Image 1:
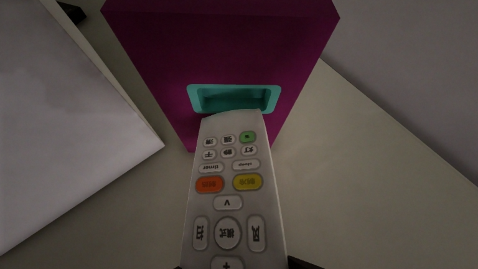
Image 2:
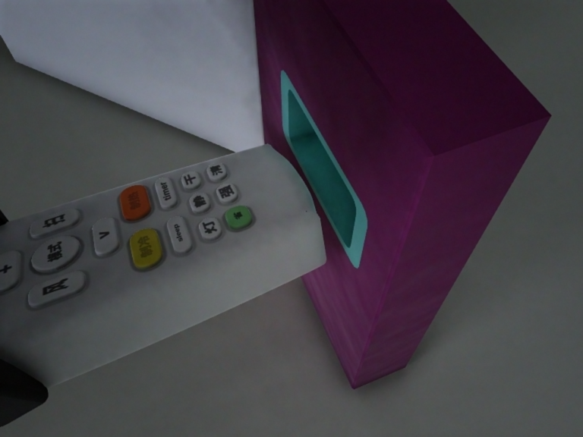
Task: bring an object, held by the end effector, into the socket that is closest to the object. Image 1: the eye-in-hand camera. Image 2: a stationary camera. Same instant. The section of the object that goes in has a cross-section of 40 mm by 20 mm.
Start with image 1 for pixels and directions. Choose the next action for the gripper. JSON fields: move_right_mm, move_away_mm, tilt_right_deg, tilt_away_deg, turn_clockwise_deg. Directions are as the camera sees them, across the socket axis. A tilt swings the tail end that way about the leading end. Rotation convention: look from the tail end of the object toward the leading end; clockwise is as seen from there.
{"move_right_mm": 0.4, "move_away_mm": -12.2, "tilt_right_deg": 0, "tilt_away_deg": -2, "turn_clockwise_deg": 18}
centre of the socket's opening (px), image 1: [234, 100]
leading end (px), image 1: [233, 117]
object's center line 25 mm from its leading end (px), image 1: [233, 153]
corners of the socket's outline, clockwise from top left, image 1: [195, 87], [272, 88], [265, 111], [201, 111]
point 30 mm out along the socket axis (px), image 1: [234, 146]
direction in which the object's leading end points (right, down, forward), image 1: [-0.02, -0.90, 0.43]
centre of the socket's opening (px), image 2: [318, 167]
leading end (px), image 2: [304, 197]
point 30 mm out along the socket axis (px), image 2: [209, 204]
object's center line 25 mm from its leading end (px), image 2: [220, 228]
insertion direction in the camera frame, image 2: [0.93, -0.33, 0.20]
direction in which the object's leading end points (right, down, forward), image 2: [0.92, -0.34, 0.17]
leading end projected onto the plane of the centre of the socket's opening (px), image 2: [316, 193]
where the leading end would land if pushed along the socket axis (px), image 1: [233, 112]
